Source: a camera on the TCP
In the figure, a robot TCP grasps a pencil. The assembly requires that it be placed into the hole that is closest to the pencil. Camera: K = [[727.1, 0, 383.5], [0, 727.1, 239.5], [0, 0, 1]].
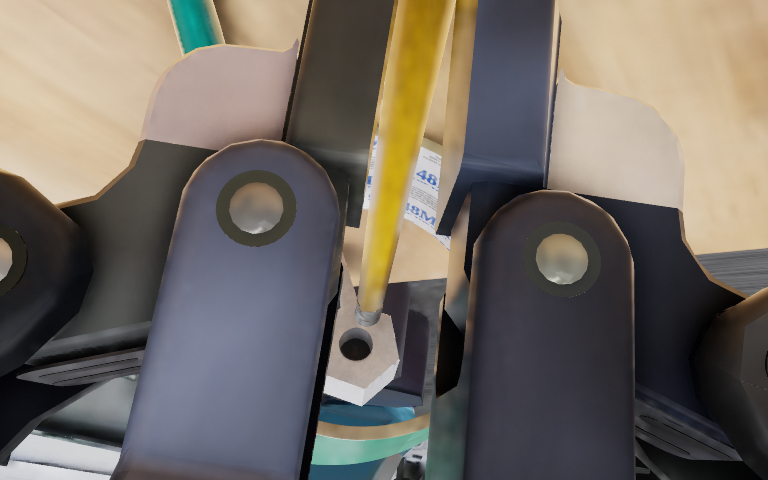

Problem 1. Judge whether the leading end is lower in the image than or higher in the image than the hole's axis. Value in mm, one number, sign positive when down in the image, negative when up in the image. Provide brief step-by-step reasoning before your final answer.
Leading end at x=367, y=314, hole at x=356, y=344
Gap along the axis ≈ 45.5 mm
Pushed straight in, it lands at x=362, y=350
Its miss has a component of 5.8 px down in the image
Scale that way ≈ 2.72 px/mm
Offset = 5.8 / 2.72 = 2.1 mm
So: 2.1

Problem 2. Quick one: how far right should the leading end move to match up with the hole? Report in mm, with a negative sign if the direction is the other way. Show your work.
Leading end at x=367, y=314, hole at x=356, y=344
Gap along the axis ≈ 45.5 mm
Pushed straight in, it lands at x=362, y=350
Its miss has a component of 6.9 px right
Scale that way ≈ 2.78 px/mm
Offset = 6.9 / 2.78 = 2.5 mm
So: -2.5

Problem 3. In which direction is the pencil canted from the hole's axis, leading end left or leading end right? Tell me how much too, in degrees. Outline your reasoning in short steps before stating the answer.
Leading end at x=367, y=314
50 mm back along its center line: x=378, y=254
If it were straight, that would be at x=374, y=254
The difference has a component of 3.5 px right
At about 4.19 px/mm, that's 3.5 / 4.19 = 0.8 mm
Its rear end leans asin(0.8 / 50) = 1° that way, so its leading end points left
So: Left, 1°

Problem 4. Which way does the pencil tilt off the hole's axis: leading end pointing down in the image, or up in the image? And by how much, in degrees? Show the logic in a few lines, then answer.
Leading end at x=367, y=314
50 mm back along its center line: x=378, y=254
If it were straight, that would be at x=374, y=254
The difference has a component of 0.6 px up in the image
At about 3.91 px/mm, that's 0.6 / 3.91 = 0.2 mm
Its rear end leans asin(0.2 / 50) = 0° that way
So: 0°

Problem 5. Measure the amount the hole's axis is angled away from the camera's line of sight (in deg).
14°

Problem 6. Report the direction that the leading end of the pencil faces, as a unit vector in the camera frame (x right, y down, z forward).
[-0.07, 0.38, 0.92]

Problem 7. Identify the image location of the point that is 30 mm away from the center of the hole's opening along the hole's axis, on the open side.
x=358, y=321

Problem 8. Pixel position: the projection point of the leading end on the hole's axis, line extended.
x=359, y=307

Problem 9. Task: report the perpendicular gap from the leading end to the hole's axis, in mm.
3.3 mm

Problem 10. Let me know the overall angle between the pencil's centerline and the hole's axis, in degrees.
1°
